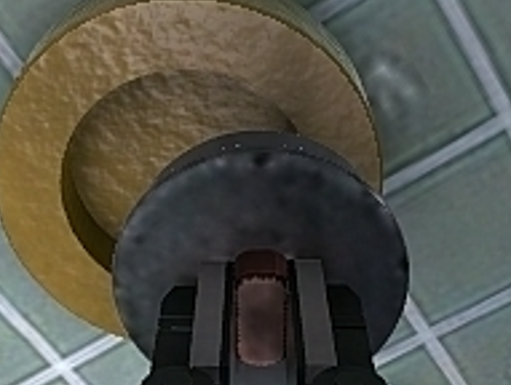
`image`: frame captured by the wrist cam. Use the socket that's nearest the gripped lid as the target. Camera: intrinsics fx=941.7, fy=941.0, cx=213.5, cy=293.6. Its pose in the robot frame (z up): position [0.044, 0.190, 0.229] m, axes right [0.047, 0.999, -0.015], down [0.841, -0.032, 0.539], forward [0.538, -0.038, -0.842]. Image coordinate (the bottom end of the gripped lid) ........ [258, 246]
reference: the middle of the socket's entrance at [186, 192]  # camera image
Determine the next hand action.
Shift the gripped lid 16.8 mm left and 0.7 mm farther from the camera. Then push it straight in.
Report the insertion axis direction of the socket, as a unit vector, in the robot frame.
[0.00, 0.00, -1.00]
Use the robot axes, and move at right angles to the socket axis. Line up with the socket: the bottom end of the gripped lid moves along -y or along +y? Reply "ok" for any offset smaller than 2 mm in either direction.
-y
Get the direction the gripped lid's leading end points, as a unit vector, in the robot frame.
[0.00, 0.01, -1.00]
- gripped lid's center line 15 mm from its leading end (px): [259, 282]
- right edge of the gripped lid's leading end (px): [384, 249]
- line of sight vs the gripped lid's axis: 30°
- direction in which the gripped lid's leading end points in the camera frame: [0.02, -0.54, 0.84]
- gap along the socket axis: 27.3 mm
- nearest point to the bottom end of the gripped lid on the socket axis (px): [182, 247]
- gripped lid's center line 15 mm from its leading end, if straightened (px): [260, 282]
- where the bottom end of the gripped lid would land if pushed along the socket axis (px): [255, 190]
